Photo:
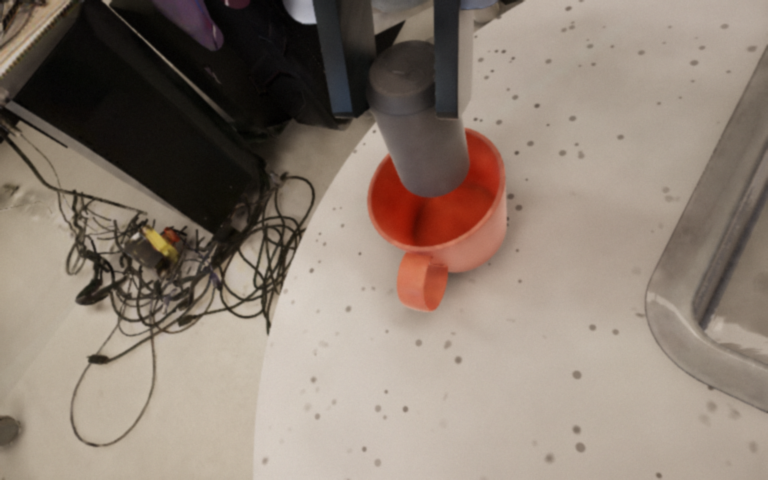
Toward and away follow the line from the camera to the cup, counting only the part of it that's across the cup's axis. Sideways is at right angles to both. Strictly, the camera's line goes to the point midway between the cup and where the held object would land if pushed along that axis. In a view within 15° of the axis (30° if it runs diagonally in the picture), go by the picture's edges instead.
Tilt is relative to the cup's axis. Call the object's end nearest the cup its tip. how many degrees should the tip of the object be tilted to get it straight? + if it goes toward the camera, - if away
+4°
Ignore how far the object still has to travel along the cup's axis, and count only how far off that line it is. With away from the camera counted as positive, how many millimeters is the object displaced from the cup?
3.2 mm
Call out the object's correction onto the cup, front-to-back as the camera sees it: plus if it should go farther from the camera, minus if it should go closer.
-3.2 mm
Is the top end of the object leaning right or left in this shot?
Right.
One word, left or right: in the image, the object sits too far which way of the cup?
right
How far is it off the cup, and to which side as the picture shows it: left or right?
4.1 mm to the right
